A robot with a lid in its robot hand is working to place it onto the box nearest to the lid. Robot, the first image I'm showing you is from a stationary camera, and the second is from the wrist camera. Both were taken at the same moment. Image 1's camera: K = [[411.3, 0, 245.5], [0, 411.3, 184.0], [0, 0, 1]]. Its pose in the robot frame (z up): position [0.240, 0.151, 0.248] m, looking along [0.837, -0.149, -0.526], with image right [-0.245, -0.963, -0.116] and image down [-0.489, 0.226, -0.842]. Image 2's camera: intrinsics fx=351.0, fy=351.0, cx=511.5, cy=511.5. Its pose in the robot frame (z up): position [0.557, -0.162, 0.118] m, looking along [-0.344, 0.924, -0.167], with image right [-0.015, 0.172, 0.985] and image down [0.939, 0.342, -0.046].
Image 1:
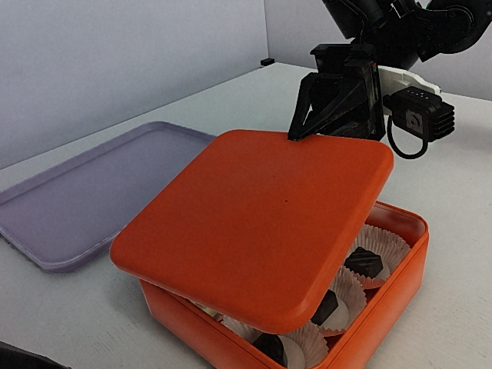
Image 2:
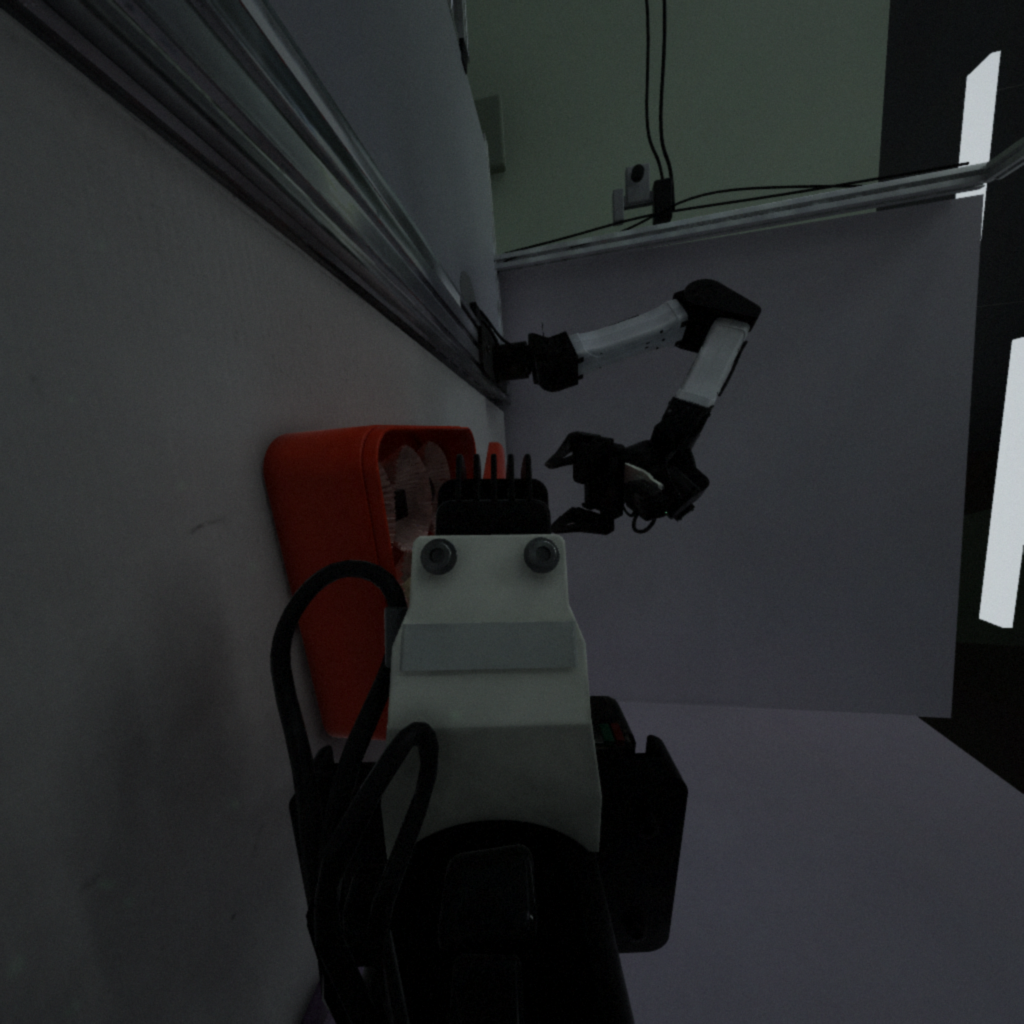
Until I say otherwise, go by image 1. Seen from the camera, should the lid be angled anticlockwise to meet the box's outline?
No
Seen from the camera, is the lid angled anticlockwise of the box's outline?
Yes
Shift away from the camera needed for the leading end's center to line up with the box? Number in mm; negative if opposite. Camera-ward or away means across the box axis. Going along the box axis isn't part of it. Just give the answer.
-15.8
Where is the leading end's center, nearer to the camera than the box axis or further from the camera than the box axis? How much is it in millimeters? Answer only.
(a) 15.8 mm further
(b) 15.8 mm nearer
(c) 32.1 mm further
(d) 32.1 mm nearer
a
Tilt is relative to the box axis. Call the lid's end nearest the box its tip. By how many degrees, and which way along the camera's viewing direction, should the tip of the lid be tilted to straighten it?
5° toward the camera
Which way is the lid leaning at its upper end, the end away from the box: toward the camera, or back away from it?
Toward the camera
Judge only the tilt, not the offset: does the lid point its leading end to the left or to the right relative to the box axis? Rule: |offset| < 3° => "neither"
Right
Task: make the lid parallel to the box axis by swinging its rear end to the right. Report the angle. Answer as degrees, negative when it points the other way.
10
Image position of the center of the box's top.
(278, 238)
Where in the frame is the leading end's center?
(251, 206)
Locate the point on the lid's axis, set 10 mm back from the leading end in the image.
(248, 197)
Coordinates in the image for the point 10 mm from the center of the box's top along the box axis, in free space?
(278, 229)
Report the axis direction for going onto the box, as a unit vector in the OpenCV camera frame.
[0.12, 0.84, 0.53]
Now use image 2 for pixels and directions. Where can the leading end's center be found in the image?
(489, 579)
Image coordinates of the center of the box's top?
(455, 551)
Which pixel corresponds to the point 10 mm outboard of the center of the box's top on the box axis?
(468, 550)
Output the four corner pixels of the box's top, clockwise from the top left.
(368, 425), (473, 426), (491, 604), (424, 760)
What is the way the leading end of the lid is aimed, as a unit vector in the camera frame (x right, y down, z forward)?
[-1.00, 0.02, -0.03]
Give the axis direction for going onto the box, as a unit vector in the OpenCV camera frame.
[-0.98, 0.05, 0.17]
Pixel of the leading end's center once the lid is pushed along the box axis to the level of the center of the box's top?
(459, 580)
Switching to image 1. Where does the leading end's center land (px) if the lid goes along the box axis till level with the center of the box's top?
(255, 229)
